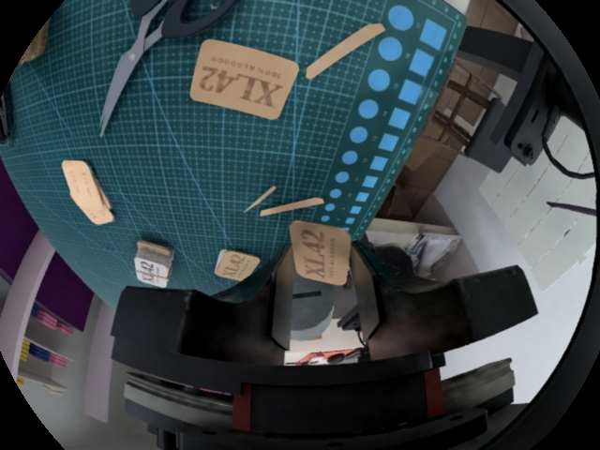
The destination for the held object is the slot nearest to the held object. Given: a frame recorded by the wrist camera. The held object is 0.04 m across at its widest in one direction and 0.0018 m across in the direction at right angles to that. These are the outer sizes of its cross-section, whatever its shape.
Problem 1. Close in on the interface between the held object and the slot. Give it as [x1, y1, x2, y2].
[240, 180, 410, 350]
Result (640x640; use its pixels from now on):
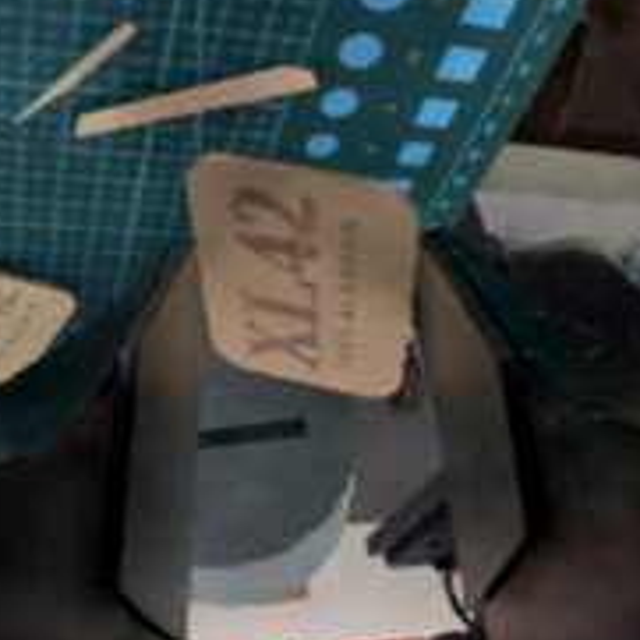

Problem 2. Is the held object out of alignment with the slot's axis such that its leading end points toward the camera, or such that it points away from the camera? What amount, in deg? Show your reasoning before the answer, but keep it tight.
If it were straight, the held object would be seen about 27° from end-on
It's seen about 34° from end-on
Its tail end leans 34 - 27 = 7° away from the camera, so its leading end points toward the camera
So: Toward, 7°

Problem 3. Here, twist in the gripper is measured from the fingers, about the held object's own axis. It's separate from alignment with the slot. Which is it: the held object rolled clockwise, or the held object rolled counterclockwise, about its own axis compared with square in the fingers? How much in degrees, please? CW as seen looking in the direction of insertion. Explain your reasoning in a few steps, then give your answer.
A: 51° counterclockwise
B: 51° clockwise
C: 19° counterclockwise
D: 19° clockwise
Across its leading end, its midline runs from (230, 361) to (384, 396)
Square in the fingers, that would run from (225, 382) to (386, 374)
So it's rolled about 19° clockwise
So: D

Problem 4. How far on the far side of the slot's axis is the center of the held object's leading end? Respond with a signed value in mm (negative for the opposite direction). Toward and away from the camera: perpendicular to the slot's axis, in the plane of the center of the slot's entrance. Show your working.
Leading end at (305, 379), slot at (219, 437)
Gap along the axis ≈ 34.8 mm
Pushed straight in, it lands at (305, 443)
Its miss has a component of 15.1 px toward the camera
Scale that way ≈ 3.68 px/mm
Offset = 15.1 / 3.68 = 4.1 mm
So: -4.1

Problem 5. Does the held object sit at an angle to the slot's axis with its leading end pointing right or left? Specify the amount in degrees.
0°

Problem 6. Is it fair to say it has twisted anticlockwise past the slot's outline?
No

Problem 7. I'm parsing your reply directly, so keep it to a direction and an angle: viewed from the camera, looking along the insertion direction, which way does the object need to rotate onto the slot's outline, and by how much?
counterclockwise 25°
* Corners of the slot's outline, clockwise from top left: (133, 436), (305, 417), (308, 435), (133, 455)
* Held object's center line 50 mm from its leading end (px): (300, 210)
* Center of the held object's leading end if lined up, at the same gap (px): (206, 372)
